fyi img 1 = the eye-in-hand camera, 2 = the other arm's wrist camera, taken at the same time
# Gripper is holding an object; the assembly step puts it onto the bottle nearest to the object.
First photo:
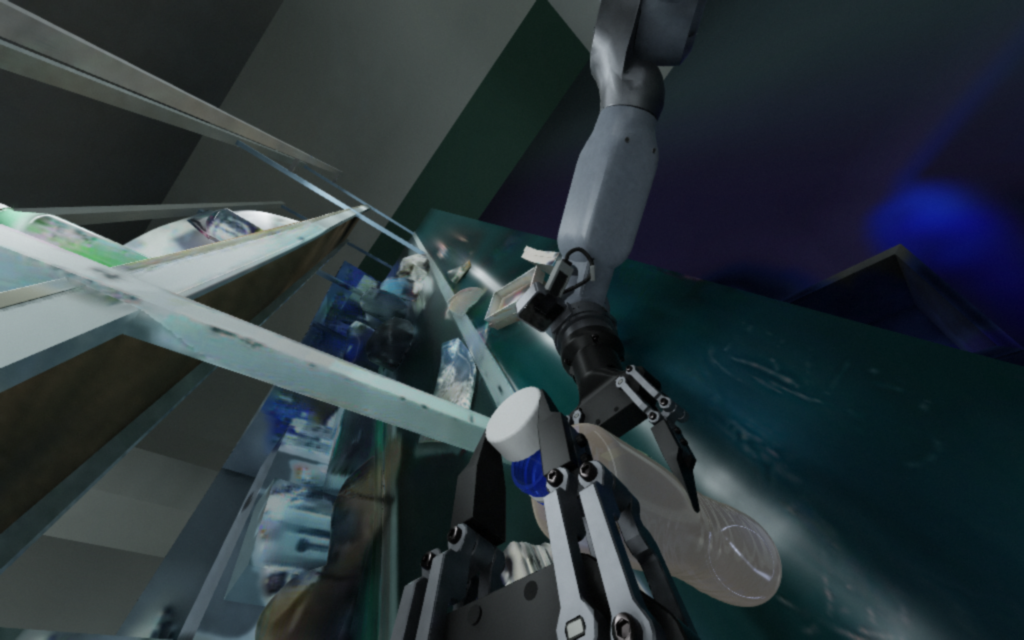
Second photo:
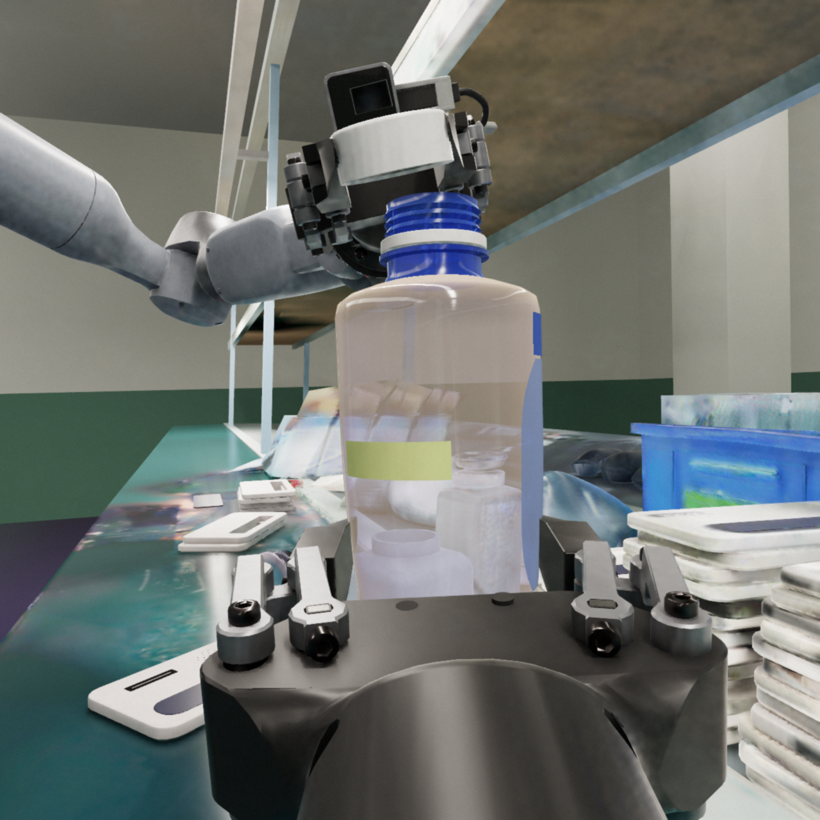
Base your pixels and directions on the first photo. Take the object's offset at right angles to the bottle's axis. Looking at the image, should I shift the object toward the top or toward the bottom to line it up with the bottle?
Shift it toward the bottom of the image.
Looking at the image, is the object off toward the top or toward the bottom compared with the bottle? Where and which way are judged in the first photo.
It's off toward the top of the image.
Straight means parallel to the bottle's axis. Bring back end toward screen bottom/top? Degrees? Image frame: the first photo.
Toward screen bottom, 18°
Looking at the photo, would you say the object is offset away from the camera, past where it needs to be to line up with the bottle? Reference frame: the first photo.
No
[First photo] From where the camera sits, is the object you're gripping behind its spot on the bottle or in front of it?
In front
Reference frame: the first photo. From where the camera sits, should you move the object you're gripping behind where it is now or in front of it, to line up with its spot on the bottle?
Behind
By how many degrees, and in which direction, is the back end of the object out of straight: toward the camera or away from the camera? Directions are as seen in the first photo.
5°, away from the camera
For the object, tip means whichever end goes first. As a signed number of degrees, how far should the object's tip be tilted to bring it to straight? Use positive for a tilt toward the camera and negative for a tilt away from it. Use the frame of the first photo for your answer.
-5°
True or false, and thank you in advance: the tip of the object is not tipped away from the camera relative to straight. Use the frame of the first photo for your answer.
True
